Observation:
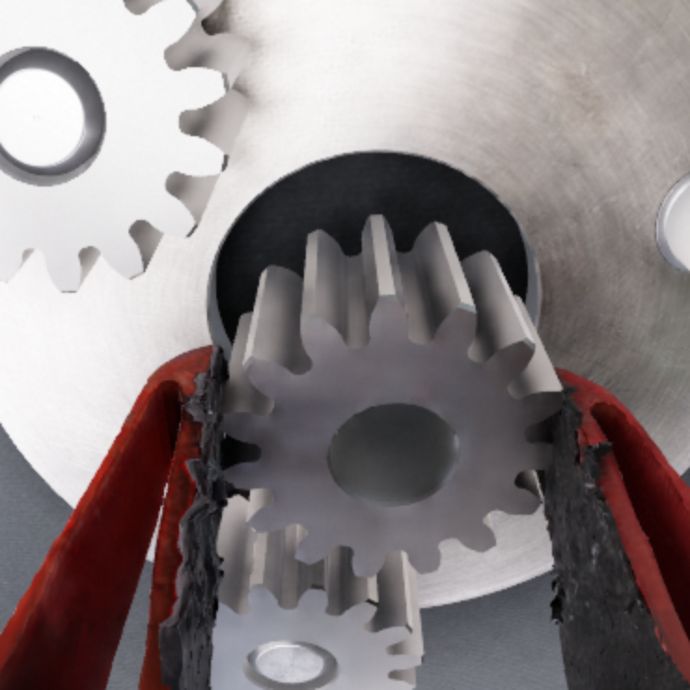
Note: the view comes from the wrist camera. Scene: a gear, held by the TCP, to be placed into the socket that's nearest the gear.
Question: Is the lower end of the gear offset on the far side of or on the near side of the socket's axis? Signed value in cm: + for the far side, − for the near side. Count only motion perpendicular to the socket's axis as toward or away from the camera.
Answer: 0.27
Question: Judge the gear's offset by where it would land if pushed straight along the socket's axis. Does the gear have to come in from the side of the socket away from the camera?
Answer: Yes
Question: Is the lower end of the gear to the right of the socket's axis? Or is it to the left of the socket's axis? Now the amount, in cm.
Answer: 0.05 cm right
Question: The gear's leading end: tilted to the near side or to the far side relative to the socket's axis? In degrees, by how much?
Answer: 1 degree to the far side
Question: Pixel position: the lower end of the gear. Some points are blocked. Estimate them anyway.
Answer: (383, 350)
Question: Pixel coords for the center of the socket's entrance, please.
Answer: (375, 313)
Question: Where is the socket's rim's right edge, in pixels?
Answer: (539, 293)
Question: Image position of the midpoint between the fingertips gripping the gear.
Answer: (388, 403)
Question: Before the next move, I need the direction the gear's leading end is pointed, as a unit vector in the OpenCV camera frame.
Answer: [0.05, -0.34, 0.94]
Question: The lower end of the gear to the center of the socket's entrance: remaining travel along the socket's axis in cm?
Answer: 0.66 cm
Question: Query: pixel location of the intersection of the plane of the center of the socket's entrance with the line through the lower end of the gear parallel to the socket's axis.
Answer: (380, 328)
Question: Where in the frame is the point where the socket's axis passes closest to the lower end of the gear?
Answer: (377, 335)
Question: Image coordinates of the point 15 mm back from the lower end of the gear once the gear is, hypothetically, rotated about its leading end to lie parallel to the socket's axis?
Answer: (389, 410)
